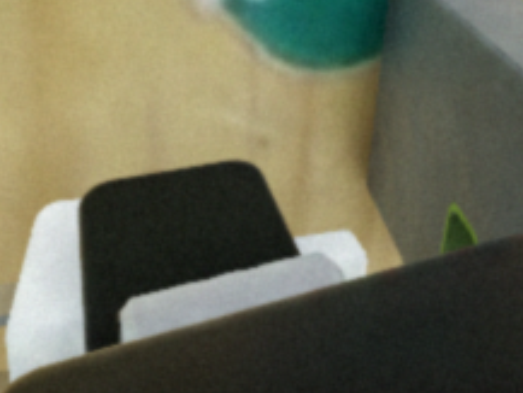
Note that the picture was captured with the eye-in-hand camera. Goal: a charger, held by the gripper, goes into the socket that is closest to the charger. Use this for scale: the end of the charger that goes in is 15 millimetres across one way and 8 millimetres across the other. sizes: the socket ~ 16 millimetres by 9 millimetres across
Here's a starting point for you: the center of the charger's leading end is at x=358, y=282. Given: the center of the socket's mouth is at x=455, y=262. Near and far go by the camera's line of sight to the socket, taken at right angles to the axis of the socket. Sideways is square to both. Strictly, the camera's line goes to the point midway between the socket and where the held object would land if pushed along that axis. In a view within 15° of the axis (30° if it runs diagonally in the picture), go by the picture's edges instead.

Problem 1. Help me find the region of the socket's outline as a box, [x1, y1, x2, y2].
[437, 205, 477, 320]

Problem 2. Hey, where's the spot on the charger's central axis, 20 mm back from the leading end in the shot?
x=221, y=308

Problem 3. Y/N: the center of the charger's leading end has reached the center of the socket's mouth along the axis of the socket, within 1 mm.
no

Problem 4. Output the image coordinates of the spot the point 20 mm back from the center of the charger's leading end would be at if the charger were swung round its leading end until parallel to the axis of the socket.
x=220, y=306

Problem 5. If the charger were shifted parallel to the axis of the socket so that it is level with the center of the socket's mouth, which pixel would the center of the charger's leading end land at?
x=462, y=264

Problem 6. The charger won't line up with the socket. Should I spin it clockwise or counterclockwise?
Spin it 9° clockwise.

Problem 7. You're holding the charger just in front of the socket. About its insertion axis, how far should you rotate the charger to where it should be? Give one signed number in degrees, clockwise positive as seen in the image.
+9°

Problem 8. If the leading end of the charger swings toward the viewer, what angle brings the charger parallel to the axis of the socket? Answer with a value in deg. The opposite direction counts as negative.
4

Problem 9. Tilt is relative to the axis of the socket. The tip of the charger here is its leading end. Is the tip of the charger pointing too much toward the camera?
No

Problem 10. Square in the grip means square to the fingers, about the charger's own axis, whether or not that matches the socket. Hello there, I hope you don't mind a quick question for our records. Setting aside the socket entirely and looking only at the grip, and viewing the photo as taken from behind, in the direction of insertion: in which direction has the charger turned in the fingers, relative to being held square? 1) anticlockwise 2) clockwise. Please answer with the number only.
1

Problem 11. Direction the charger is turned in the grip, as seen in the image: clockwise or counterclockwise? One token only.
counterclockwise

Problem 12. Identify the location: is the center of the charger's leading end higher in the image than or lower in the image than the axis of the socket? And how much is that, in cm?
0.04 cm lower
